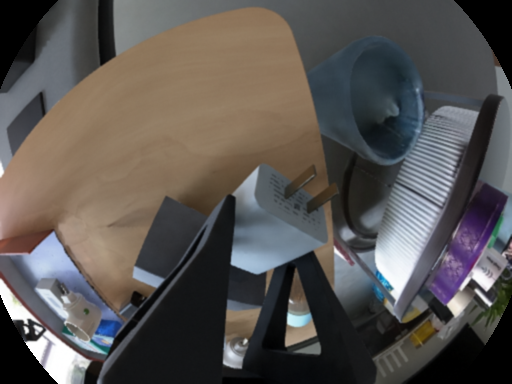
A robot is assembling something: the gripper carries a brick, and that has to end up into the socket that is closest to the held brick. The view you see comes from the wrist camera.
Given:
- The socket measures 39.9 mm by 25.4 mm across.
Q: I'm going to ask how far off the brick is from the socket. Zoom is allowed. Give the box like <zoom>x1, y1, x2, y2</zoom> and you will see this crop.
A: <zoom>160, 140, 360, 340</zoom>
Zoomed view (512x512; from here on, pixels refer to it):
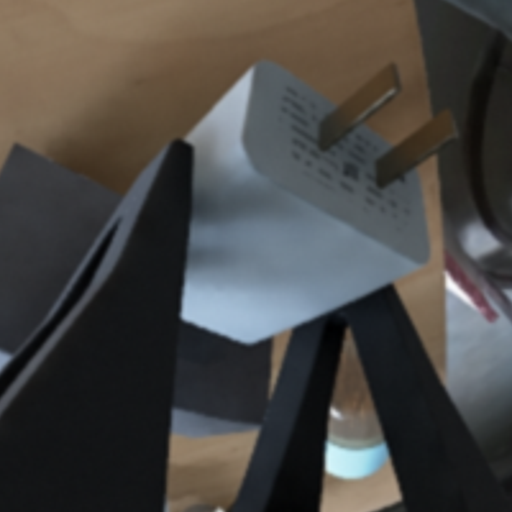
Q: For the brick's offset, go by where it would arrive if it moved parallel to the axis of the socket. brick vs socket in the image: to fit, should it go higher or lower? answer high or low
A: low
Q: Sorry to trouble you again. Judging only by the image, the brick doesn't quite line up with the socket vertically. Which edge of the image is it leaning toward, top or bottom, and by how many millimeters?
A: Top, 2.2 mm
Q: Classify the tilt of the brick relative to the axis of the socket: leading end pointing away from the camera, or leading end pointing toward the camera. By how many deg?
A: 0°
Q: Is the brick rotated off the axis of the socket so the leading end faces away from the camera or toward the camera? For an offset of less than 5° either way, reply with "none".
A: none
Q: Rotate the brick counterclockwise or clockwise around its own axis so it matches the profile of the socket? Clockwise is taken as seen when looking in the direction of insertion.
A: counterclockwise
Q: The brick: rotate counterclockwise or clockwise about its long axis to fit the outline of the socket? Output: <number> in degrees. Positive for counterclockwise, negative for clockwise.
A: 3
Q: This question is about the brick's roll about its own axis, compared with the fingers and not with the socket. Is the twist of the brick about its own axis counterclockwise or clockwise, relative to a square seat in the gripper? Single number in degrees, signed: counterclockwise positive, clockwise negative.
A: -1
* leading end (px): [193, 271]
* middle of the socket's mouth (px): [162, 302]
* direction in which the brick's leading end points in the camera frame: [-0.58, 0.54, 0.61]
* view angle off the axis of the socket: 32°
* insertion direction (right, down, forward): [-0.58, 0.54, 0.61]
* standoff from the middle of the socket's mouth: 17.5 mm
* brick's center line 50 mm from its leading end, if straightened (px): [358, 156]
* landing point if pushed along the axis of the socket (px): [158, 294]
